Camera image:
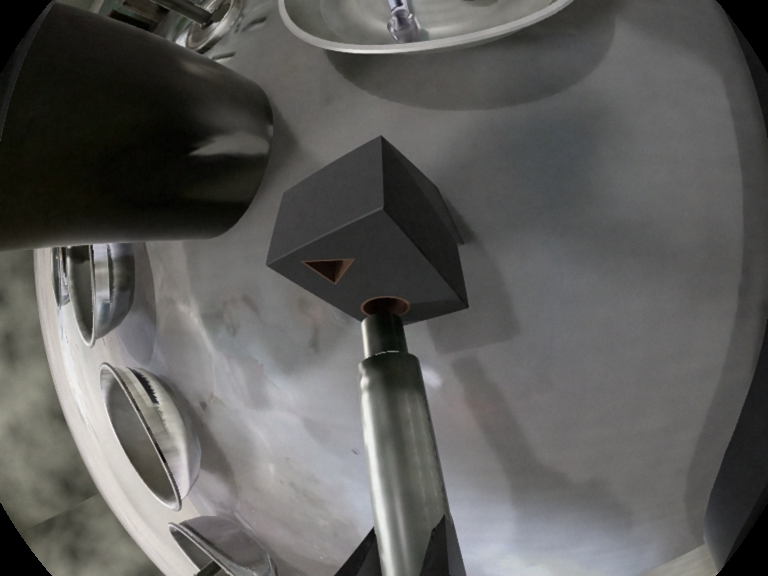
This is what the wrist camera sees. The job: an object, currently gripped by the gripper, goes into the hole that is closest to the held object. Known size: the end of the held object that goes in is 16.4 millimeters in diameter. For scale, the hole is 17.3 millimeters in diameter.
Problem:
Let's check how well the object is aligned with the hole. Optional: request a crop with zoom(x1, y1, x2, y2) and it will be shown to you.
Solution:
zoom(270, 250, 500, 480)
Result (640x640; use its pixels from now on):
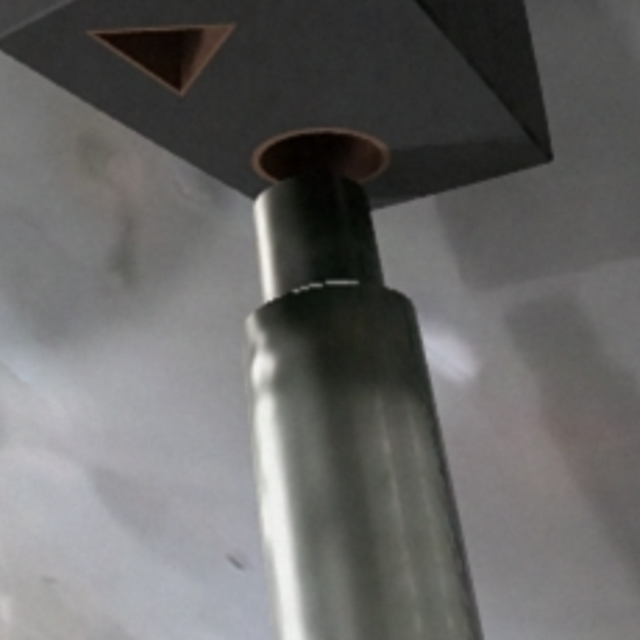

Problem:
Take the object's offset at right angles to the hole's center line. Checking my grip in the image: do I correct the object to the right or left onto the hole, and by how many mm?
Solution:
Right, 1.6 mm

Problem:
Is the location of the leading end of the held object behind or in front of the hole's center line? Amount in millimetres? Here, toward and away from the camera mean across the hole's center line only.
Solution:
5.4 mm behind

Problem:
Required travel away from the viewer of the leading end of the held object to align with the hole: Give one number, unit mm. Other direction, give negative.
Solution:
-5.4

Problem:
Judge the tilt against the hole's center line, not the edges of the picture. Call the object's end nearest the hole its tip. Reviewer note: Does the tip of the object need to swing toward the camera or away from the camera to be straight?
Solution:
The tip needs to swing 11.4° toward the camera.

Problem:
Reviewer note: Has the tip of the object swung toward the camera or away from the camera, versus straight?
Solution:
The tip has swung 11.4° away from the camera.

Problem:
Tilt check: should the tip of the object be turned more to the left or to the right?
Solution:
right

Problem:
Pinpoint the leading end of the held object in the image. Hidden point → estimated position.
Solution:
(311, 208)

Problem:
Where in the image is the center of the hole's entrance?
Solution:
(321, 161)

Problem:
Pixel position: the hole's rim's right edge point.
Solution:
(383, 159)

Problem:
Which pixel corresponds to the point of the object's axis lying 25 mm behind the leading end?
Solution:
(335, 368)

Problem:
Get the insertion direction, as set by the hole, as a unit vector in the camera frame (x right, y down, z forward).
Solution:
[-0.03, -0.86, 0.50]

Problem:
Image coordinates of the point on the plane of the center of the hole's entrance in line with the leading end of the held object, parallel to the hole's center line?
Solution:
(310, 178)

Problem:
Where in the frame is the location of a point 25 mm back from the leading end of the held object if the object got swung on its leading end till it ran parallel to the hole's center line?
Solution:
(315, 380)
